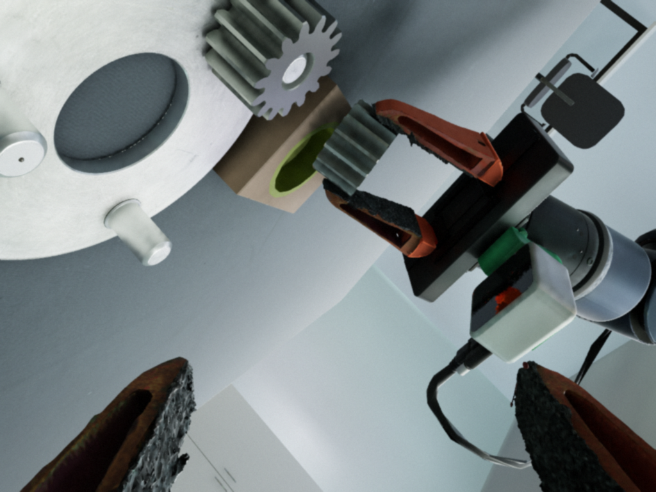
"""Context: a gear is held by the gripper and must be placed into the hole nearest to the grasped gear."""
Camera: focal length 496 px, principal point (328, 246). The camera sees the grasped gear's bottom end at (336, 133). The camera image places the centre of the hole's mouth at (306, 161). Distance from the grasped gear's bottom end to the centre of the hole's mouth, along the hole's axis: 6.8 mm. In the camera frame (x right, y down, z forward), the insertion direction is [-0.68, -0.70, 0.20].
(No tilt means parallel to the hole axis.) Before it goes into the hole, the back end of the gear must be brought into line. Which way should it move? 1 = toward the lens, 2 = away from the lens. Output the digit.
1

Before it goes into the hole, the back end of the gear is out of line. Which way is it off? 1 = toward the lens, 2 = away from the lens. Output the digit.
2

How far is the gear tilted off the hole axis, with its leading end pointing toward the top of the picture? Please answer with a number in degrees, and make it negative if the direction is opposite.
-7

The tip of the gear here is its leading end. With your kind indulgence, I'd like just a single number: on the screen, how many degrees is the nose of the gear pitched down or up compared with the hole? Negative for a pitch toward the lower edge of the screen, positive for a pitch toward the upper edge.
-7°

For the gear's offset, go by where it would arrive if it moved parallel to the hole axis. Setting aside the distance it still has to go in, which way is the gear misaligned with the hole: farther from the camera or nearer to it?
Nearer

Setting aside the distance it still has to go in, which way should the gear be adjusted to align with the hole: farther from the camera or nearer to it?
Farther

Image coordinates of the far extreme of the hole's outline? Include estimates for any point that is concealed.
(317, 169)

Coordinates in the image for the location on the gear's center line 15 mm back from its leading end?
(360, 151)

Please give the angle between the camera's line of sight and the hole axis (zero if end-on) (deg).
70

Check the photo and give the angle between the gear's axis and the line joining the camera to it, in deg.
85

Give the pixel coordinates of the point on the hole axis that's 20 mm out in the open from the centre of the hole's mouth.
(331, 186)

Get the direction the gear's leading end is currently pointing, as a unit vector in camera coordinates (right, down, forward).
[-0.80, -0.60, -0.03]

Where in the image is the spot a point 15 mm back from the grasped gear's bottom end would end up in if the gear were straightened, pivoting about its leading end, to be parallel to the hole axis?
(357, 152)

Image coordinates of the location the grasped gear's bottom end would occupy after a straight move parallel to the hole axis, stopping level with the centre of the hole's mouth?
(327, 124)
